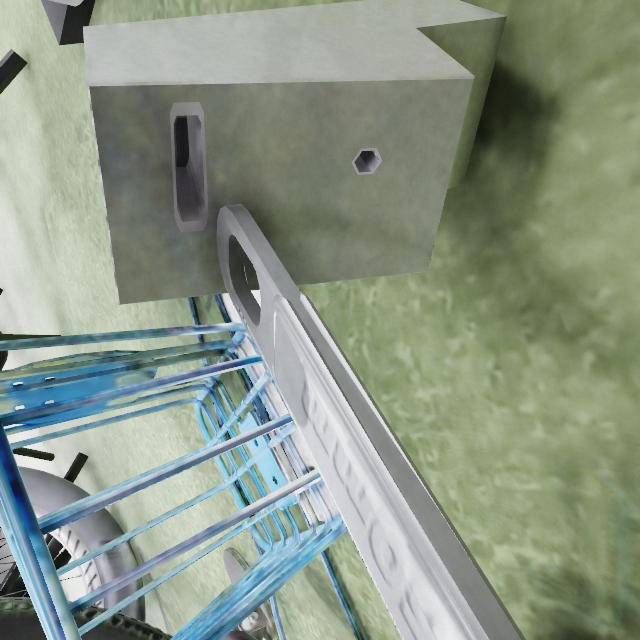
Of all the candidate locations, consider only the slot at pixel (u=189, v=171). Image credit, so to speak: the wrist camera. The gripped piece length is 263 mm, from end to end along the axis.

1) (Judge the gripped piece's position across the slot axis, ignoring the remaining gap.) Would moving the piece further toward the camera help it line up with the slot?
Yes
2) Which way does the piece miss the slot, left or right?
right
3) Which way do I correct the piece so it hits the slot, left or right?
left
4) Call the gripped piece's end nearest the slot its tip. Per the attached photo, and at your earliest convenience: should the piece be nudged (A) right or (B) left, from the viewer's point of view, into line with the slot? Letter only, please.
B
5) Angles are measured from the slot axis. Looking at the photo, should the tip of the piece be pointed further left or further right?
It should be pointed further right.
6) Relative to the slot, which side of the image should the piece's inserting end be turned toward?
Right
